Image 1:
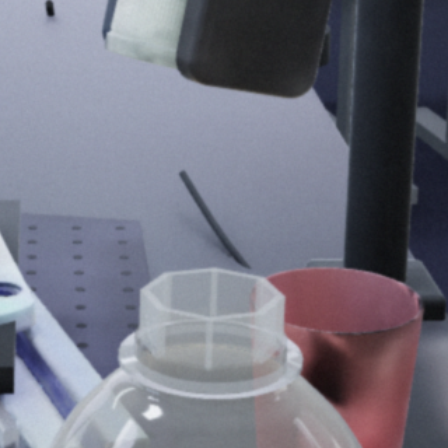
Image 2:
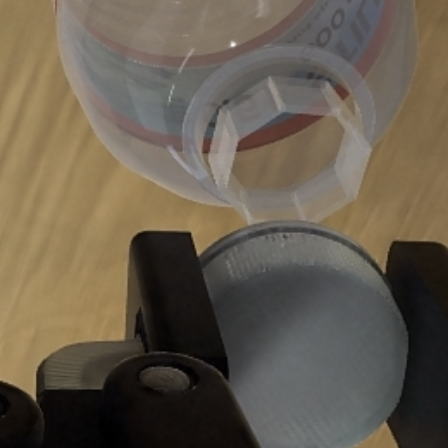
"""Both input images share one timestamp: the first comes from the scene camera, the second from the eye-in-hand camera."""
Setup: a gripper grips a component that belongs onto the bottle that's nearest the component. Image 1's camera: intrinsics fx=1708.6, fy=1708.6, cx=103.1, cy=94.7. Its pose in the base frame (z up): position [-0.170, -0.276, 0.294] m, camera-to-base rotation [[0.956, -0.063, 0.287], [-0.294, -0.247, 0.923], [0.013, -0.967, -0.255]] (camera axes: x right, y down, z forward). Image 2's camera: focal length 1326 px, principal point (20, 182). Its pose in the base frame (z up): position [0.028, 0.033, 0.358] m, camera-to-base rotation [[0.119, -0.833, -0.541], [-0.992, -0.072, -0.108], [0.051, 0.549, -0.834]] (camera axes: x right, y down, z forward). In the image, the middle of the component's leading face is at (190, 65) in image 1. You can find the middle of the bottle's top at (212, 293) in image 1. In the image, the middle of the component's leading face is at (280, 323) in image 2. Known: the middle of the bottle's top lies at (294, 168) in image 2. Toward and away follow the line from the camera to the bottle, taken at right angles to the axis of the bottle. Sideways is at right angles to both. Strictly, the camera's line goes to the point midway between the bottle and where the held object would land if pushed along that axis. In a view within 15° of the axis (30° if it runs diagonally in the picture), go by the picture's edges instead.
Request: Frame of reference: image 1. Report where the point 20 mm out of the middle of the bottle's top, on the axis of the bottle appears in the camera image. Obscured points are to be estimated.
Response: (215, 177)
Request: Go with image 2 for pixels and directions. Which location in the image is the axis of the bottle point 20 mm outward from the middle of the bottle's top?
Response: (326, 246)
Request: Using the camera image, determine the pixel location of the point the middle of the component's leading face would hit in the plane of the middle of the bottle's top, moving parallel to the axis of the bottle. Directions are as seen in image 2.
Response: (228, 171)
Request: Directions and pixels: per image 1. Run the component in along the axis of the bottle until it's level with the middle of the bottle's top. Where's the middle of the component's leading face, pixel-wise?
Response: (184, 273)
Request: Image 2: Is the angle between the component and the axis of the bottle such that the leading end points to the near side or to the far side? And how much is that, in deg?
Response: Far side, 14°
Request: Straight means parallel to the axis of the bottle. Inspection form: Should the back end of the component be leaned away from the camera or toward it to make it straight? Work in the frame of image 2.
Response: The back end should be leaned 14° away from the camera.
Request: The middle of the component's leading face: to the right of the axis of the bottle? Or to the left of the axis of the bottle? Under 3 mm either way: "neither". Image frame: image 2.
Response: Left
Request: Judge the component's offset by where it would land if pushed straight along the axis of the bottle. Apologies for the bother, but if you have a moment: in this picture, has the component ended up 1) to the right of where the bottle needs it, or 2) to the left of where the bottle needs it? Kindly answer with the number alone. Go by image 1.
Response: 2
